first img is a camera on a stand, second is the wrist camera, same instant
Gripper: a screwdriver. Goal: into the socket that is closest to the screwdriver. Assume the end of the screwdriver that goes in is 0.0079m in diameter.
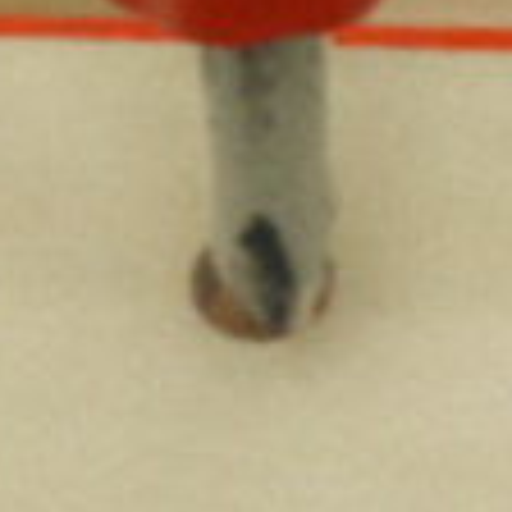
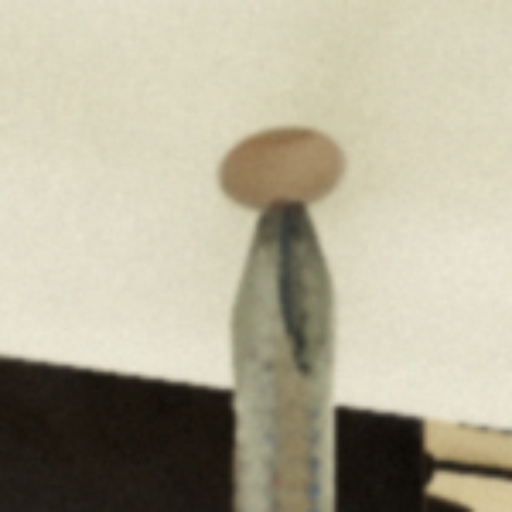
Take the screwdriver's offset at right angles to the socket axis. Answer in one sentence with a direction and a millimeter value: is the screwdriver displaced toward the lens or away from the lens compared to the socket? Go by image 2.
It is displaced 4.7 mm away from the lens.
